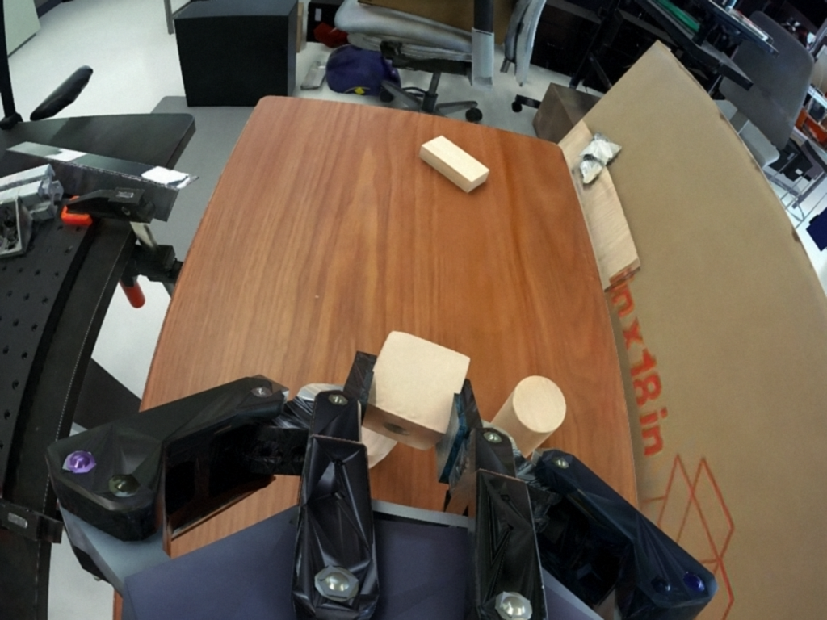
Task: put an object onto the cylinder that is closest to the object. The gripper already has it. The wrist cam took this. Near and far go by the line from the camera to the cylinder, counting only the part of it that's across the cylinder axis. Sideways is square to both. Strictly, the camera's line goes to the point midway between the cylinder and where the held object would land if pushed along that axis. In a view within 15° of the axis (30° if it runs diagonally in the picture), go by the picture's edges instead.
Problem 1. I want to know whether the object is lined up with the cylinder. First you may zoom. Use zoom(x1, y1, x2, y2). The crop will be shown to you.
zoom(300, 340, 460, 500)
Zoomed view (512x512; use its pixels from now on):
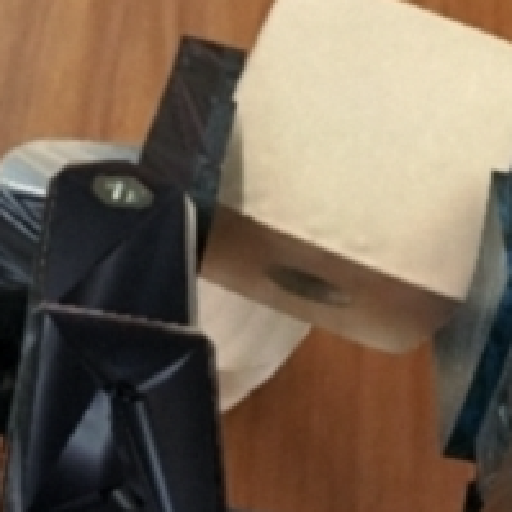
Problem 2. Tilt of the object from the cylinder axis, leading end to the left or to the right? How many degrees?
0 deg
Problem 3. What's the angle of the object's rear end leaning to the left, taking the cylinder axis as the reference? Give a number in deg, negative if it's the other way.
0
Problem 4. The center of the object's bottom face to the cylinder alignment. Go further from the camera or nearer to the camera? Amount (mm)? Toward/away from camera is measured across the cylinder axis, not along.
4.0 mm nearer
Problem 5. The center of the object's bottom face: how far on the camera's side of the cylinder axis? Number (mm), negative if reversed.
-4.0
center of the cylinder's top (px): (226, 272)
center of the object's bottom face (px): (328, 207)
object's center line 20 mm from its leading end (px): (360, 154)
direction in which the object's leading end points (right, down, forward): [-0.20, 0.49, 0.85]
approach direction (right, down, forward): [-0.18, 0.49, 0.85]
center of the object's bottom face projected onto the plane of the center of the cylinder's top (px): (290, 273)
